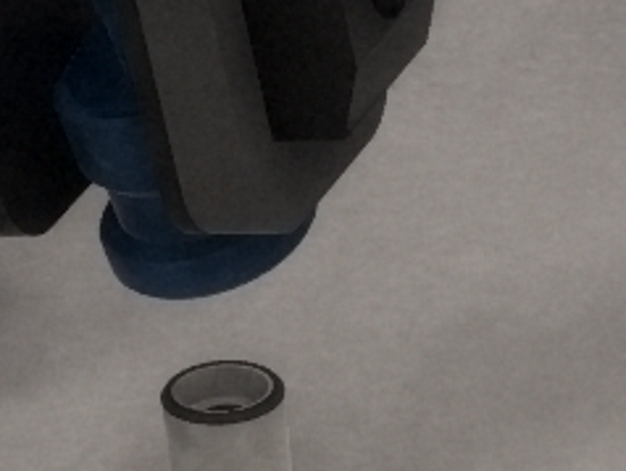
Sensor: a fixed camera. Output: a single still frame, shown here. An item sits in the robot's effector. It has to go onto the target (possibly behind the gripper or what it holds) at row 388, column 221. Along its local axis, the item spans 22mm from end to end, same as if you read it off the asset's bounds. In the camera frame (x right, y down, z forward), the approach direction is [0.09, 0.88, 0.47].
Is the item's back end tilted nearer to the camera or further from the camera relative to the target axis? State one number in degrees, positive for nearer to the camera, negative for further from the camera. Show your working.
If it were straight, the item would be seen about 63° from end-on
It's seen about 55° from end-on
Its back end leans 63 - 55 = 8° nearer to the camera, so its bottom points further from the camera
=> 8
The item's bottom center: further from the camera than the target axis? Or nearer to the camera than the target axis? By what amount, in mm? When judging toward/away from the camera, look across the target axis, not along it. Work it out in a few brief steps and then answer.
Bottom at (216, 236), target at (221, 388)
Gap along the axis ≈ 10.2 mm
Pushed straight on, it lands at (228, 370)
Its miss has a component of 16.9 px further from the camera
Scale that way ≈ 7.04 px/mm
Offset = 16.9 / 7.04 = 2.4 mm
=> further, 2.4 mm
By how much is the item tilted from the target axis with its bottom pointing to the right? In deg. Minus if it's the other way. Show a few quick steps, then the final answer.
Bottom at (216, 236)
10 mm back along its center line: (169, 120)
If it were straight, that would be at (203, 101)
The difference has a component of 35.4 px to the left
At about 15.19 px/mm, that's 35.4 / 15.19 = 2.3 mm
Its back end leans asin(2.3 / 10) = 13° that way, so its bottom points to the right
=> 13
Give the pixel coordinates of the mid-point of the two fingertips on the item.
(139, 77)
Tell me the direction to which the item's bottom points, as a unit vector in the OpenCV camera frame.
[0.32, 0.75, 0.58]
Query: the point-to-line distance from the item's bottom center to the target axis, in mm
2.5 mm
